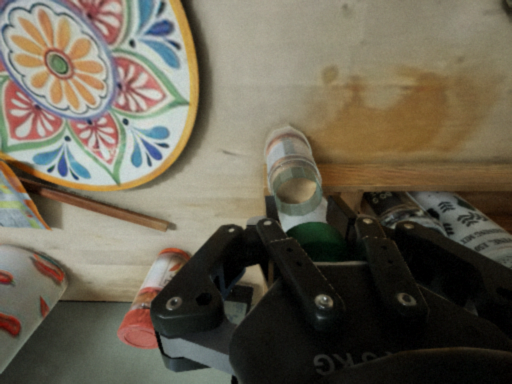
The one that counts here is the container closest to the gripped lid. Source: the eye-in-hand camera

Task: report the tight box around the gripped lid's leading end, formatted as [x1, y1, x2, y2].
[277, 221, 343, 267]

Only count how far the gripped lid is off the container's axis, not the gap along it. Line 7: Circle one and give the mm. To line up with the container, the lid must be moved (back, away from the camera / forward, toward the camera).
Forward, toward the camera, 14.0 mm

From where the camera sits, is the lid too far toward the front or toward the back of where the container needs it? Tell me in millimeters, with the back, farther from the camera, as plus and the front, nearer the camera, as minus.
+14.0 mm

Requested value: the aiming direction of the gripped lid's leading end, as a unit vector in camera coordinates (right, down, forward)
[0.01, -0.55, 0.84]

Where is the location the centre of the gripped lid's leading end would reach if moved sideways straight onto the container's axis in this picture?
(305, 229)

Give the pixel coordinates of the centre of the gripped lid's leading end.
(310, 246)

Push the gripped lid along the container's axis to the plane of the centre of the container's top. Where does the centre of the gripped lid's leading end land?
(301, 212)

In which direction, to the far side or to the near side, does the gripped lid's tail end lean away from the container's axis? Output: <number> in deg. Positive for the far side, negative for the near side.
+1

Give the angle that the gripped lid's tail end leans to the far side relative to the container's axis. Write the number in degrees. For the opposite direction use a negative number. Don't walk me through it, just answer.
+1

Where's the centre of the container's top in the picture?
(297, 197)

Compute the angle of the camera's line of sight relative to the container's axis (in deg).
35°
